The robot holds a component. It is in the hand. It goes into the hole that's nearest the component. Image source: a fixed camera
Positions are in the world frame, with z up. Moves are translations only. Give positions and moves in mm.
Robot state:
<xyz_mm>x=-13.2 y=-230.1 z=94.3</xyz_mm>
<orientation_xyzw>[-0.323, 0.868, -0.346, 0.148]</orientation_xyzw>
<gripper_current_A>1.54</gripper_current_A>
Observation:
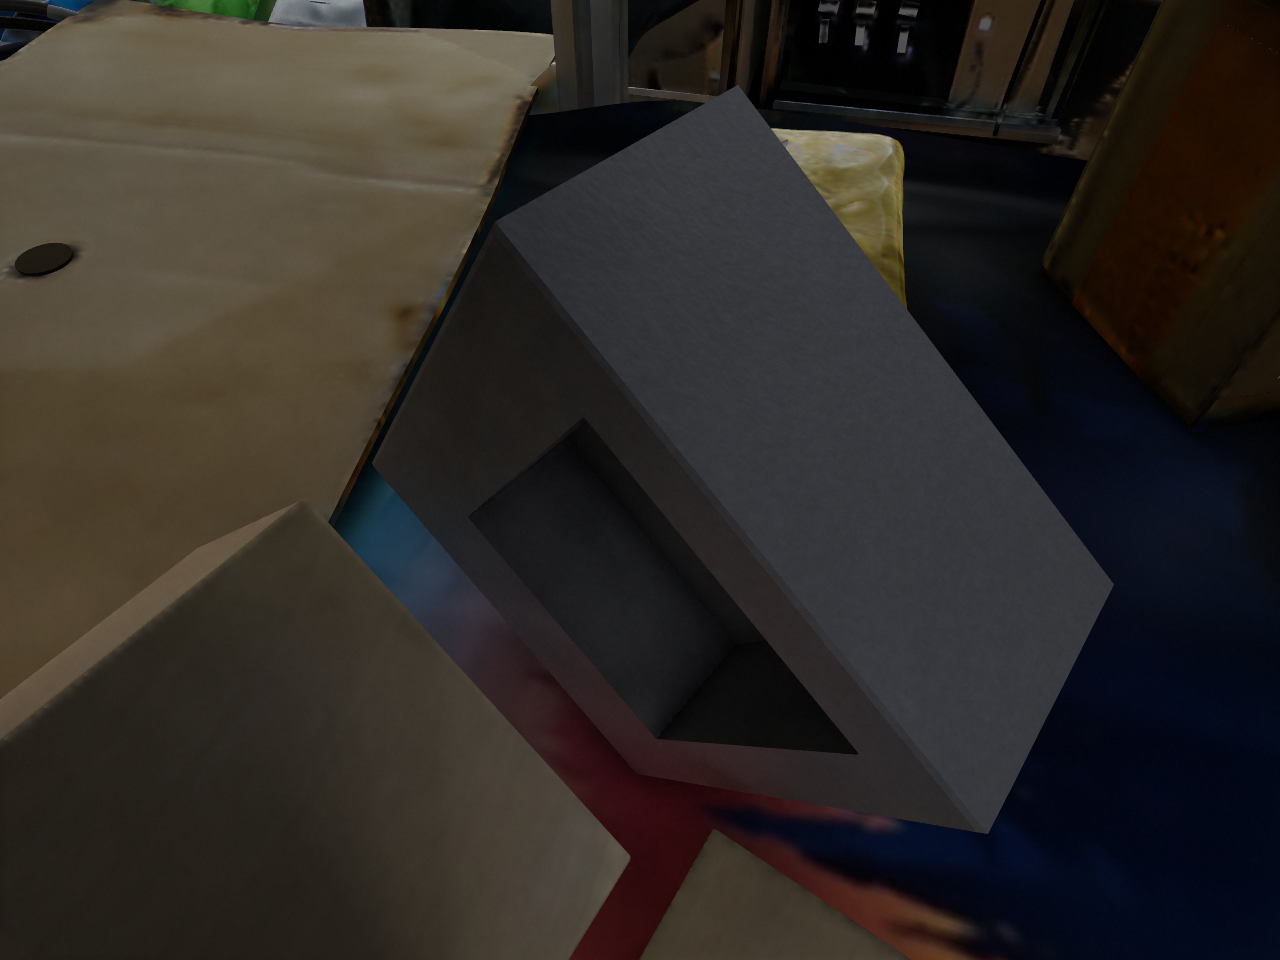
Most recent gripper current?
1.54 A

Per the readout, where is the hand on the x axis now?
-13.2

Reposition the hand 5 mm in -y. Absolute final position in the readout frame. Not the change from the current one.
x=-13.2 y=-235.1 z=94.3
